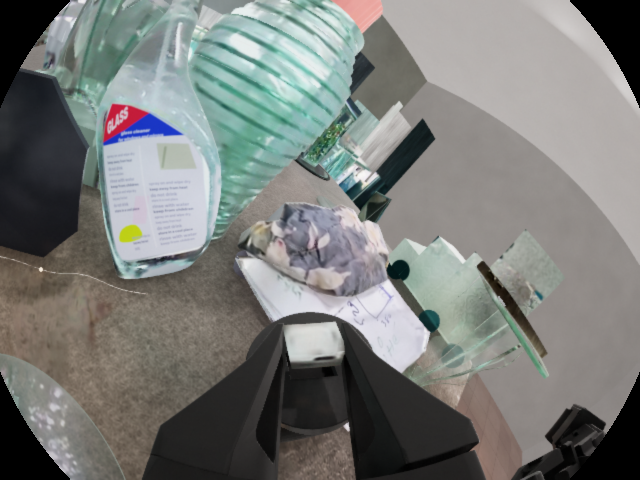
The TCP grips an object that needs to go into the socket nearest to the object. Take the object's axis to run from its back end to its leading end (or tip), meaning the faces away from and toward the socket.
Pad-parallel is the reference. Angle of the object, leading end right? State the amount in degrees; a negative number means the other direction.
0
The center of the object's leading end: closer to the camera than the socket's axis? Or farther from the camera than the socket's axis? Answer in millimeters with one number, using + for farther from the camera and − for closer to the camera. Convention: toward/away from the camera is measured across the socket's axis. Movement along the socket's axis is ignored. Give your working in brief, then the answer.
Leading end at (313, 353), socket at (310, 364)
Gap along the axis ≈ 21.3 mm
Pushed straight in, it lands at (313, 368)
Its miss has a component of 4.3 px closer to the camera
Scale that way ≈ 1.56 px/mm
Offset = 4.3 / 1.56 = 2.8 mm
So: -2.8
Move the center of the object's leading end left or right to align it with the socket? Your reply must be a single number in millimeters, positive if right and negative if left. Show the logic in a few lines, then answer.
Leading end at (313, 353), socket at (310, 364)
Gap along the axis ≈ 21.3 mm
Pushed straight in, it lands at (313, 368)
Its miss has a component of 2.8 px right
Scale that way ≈ 1.76 px/mm
Offset = 2.8 / 1.76 = 1.6 mm
So: -1.6
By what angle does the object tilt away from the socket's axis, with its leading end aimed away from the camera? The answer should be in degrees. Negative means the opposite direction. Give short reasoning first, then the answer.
If it were straight, the object would be seen about 25° from end-on
It's seen about 24° from end-on
Its back end leans 25 - 24 = 1° closer to the camera, so its leading end points farther from the camera
So: 1
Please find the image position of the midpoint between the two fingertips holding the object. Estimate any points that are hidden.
(312, 332)
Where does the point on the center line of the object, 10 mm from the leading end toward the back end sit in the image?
(313, 345)
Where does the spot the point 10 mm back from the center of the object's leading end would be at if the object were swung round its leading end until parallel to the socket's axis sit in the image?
(313, 344)
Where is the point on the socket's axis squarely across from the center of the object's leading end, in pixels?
(310, 348)
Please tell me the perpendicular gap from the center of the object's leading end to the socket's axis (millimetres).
3.2
